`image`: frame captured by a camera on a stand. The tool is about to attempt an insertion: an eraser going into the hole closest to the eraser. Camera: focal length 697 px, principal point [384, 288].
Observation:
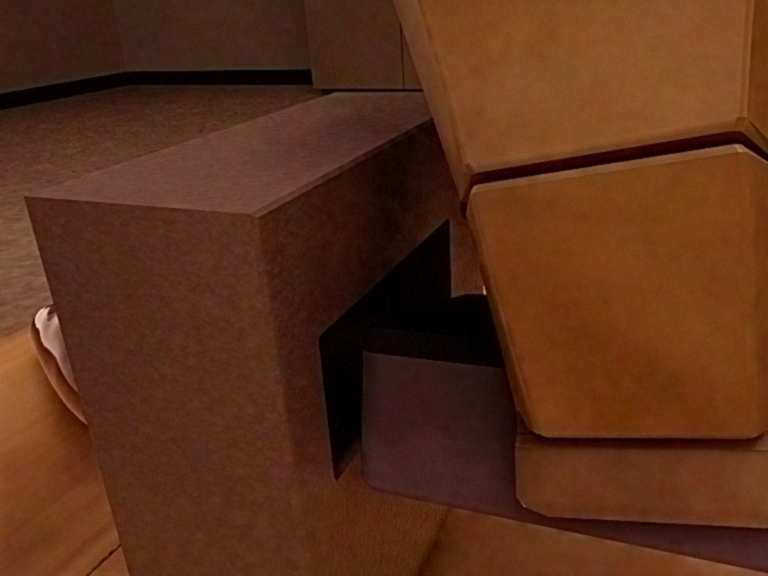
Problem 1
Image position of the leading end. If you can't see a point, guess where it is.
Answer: [416, 372]

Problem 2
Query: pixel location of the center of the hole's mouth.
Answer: [400, 331]

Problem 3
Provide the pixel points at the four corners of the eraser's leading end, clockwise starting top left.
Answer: [357, 325], [460, 293], [456, 404], [354, 485]

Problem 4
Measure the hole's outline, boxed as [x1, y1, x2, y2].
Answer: [318, 217, 452, 483]

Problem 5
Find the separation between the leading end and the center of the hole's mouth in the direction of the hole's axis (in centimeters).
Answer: 0.42

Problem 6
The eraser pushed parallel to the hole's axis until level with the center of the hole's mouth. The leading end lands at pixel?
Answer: [397, 369]

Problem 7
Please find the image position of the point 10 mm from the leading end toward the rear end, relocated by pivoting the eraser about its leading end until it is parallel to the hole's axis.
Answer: [464, 380]

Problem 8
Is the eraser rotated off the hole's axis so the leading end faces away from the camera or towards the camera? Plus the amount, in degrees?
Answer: 0.3 deg towards

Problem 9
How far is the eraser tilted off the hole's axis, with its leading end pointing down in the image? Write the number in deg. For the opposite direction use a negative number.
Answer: 2.7

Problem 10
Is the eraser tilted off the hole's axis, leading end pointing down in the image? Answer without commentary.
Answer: yes

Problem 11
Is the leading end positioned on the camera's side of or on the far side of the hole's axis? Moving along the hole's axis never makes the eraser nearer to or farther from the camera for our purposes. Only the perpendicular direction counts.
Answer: far side

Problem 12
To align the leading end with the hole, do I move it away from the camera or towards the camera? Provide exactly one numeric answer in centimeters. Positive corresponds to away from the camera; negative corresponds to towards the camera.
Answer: -0.16

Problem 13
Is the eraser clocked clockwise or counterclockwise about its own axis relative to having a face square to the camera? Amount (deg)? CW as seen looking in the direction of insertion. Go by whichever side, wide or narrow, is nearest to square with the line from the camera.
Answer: 13.7 deg counterclockwise

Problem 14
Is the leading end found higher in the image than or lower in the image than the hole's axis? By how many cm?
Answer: 0.76 cm lower

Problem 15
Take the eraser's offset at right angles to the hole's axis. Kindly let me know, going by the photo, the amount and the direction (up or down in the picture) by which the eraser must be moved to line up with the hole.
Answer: Up, 7.6 mm

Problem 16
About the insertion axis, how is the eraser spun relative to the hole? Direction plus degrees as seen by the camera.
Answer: CW 18.0°

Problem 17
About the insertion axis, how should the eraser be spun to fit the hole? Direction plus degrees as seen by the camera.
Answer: CCW 18.0°

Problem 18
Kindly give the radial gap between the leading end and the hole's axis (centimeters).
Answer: 0.78
